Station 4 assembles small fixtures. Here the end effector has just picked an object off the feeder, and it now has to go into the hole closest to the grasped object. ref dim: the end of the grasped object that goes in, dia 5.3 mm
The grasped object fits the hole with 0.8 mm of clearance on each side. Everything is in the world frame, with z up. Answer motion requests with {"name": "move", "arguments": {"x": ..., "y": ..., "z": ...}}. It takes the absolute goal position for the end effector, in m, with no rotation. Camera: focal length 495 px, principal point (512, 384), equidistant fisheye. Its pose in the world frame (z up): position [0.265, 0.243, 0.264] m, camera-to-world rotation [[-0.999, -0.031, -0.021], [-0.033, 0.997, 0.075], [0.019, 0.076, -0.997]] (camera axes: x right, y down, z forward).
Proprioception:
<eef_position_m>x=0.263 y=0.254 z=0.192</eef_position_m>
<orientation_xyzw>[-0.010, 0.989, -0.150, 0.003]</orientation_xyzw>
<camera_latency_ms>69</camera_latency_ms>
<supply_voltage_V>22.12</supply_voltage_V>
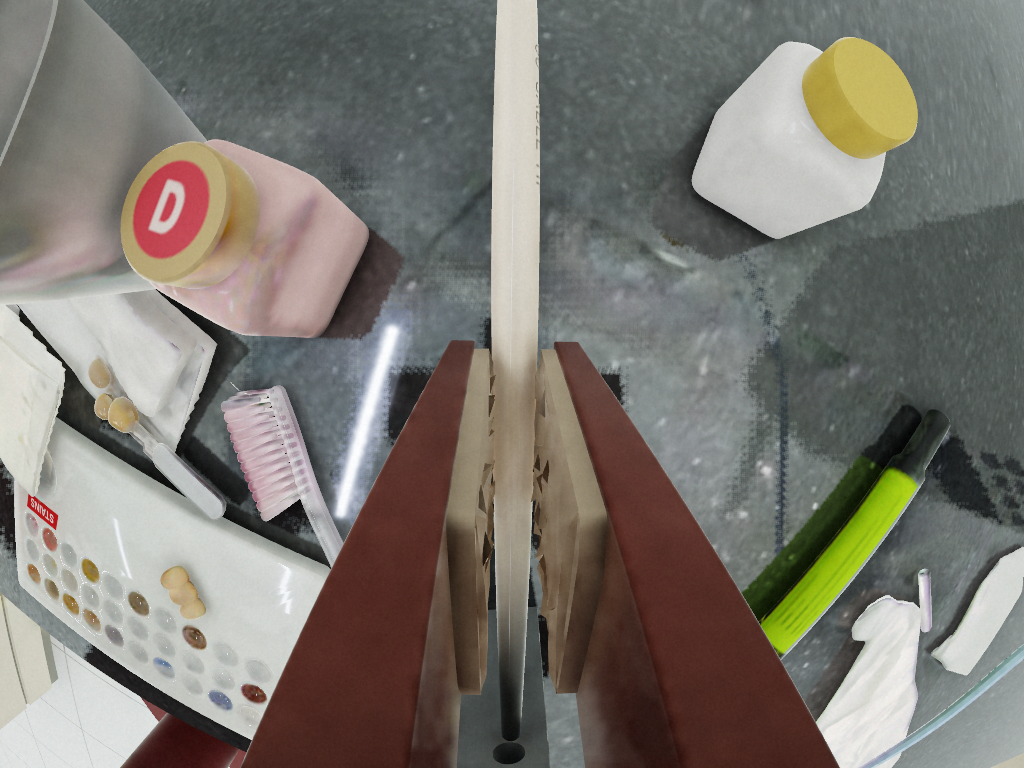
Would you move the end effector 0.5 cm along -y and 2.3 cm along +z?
{"name": "move", "arguments": {"x": 0.263, "y": 0.249, "z": 0.215}}

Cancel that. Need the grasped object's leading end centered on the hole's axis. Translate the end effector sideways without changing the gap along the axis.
{"name": "move", "arguments": {"x": 0.263, "y": 0.254, "z": 0.197}}
